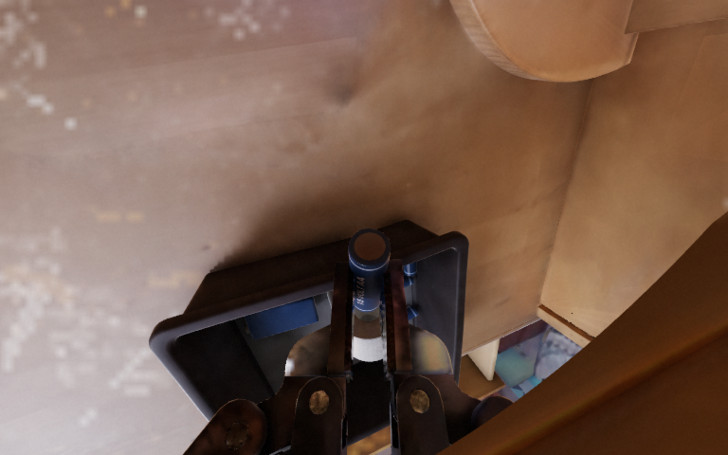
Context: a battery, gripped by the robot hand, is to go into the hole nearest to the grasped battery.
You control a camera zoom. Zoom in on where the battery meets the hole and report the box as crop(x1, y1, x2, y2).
crop(260, 180, 460, 380)
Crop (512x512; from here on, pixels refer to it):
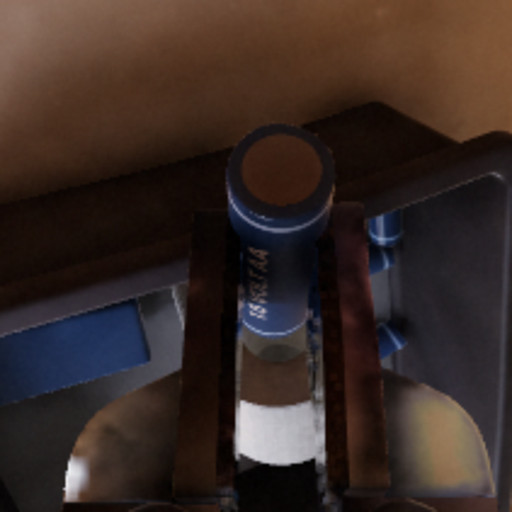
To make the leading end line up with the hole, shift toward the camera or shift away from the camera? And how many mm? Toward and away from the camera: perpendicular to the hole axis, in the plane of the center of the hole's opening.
away, 2.9 mm
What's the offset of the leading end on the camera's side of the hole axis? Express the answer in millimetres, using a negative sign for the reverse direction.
2.9
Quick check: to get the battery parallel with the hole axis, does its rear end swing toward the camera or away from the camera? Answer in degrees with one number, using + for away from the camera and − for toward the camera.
11
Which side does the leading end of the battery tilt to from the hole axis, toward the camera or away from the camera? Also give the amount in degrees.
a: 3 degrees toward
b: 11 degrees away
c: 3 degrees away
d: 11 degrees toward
b
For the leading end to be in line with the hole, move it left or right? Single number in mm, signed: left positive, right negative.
-0.5
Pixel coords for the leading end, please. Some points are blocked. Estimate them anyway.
[272, 301]
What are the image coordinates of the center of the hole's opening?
[276, 324]
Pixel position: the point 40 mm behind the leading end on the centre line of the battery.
[276, 195]
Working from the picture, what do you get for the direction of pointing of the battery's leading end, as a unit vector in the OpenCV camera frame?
[-0.01, 0.59, 0.81]
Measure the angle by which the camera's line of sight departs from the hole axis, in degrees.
30 degrees
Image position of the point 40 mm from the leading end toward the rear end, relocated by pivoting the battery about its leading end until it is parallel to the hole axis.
[259, 154]
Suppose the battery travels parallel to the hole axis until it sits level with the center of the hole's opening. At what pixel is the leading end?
[275, 337]
